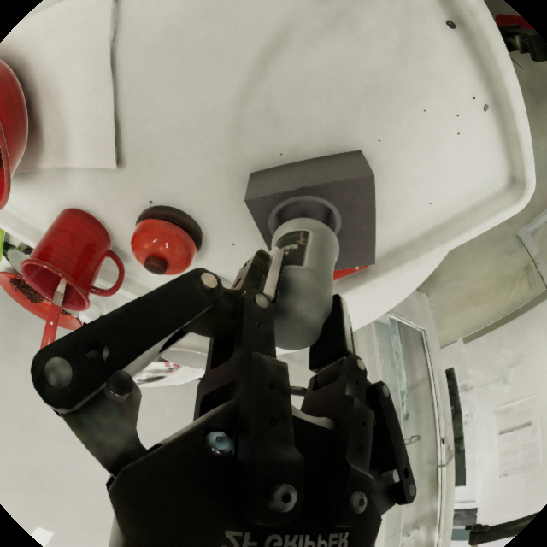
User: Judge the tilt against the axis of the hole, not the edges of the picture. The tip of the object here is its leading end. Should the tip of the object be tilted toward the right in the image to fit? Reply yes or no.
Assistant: no
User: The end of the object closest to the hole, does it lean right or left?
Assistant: It leans right.
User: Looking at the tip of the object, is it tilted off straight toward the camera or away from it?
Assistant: Away
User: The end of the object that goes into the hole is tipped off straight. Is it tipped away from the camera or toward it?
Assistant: away
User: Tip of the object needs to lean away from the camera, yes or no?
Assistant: No
